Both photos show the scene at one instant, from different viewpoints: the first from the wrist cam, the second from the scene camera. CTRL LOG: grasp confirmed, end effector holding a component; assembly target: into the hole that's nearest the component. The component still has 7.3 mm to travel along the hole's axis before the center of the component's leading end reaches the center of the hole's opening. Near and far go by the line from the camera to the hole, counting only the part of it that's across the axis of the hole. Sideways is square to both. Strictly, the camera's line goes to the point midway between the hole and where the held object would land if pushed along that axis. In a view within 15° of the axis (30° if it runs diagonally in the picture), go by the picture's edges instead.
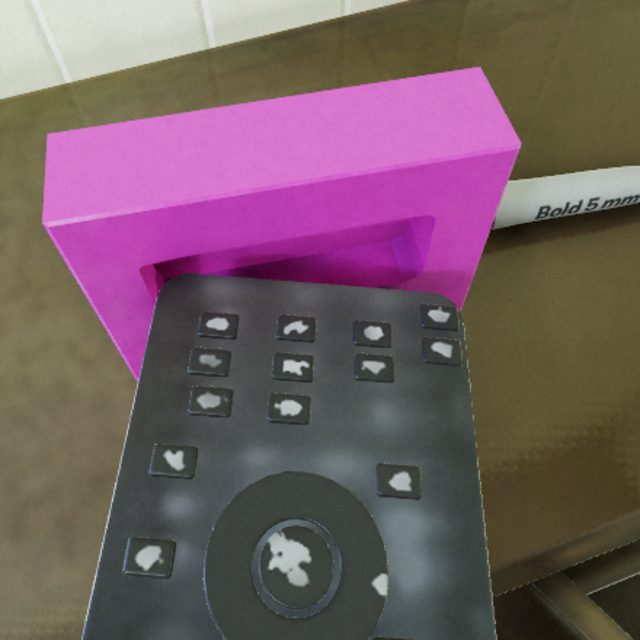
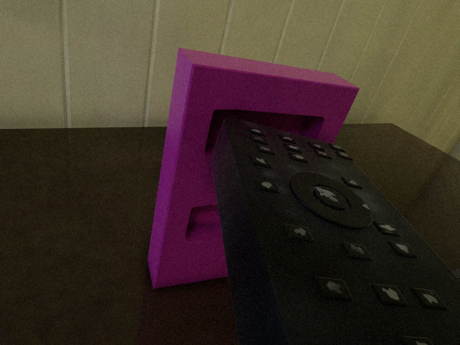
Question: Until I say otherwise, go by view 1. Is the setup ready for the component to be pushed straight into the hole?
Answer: Not yet. Tilt the component's rear end 14 degrees right and 2 degrees farther from the camera, pivoting on its leading end. Roll it 5 degrees counterclockwise, as seen from its rear end. Move the component 1.7 mm left and 3.2 mm closer to the camera. Then push it straight in.
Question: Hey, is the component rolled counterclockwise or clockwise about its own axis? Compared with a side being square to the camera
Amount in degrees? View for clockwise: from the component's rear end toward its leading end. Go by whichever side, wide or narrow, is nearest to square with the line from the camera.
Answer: Clockwise, 2 degrees
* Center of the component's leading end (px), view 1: (308, 308)
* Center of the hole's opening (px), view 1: (292, 272)
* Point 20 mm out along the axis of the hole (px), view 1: (311, 360)
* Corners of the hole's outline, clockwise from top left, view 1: (136, 264), (437, 212), (421, 279), (163, 325)
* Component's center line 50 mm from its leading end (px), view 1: (292, 581)
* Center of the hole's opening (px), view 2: (266, 137)
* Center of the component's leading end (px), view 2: (275, 151)
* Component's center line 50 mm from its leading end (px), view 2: (313, 226)
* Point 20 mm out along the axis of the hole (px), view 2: (287, 160)
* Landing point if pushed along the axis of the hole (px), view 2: (268, 143)
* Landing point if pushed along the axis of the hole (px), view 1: (301, 278)
